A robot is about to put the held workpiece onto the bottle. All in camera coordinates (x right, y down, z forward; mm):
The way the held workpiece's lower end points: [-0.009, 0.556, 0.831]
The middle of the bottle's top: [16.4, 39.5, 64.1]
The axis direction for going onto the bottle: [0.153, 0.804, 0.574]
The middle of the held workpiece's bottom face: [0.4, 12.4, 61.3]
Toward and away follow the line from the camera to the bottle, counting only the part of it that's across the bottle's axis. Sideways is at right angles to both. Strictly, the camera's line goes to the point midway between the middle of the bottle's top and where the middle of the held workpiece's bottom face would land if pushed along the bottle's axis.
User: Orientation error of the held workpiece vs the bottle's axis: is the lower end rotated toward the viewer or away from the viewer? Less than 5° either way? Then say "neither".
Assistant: Away
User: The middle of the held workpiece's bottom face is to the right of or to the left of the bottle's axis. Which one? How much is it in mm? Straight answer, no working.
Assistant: Left, 12.0 mm
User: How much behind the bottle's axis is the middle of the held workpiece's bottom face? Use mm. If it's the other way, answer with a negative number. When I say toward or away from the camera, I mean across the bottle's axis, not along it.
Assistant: 13.6
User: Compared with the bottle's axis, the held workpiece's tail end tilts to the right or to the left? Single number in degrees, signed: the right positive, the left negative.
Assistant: 8
